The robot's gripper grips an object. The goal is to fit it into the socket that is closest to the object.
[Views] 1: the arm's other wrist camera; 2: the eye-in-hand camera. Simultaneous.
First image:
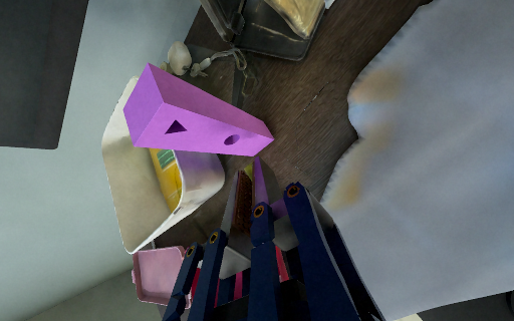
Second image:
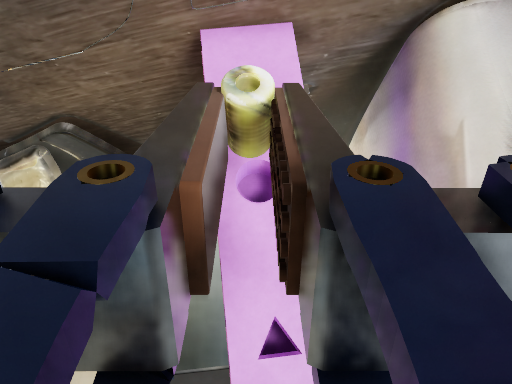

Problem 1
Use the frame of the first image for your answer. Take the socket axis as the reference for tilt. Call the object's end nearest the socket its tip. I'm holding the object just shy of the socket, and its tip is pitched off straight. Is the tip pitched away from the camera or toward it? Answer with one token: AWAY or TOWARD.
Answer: TOWARD
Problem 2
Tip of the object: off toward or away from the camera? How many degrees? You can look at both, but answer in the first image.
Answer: Toward, 10°
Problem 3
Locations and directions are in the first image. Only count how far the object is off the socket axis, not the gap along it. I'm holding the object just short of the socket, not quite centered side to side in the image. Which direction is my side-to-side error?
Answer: Rightward.
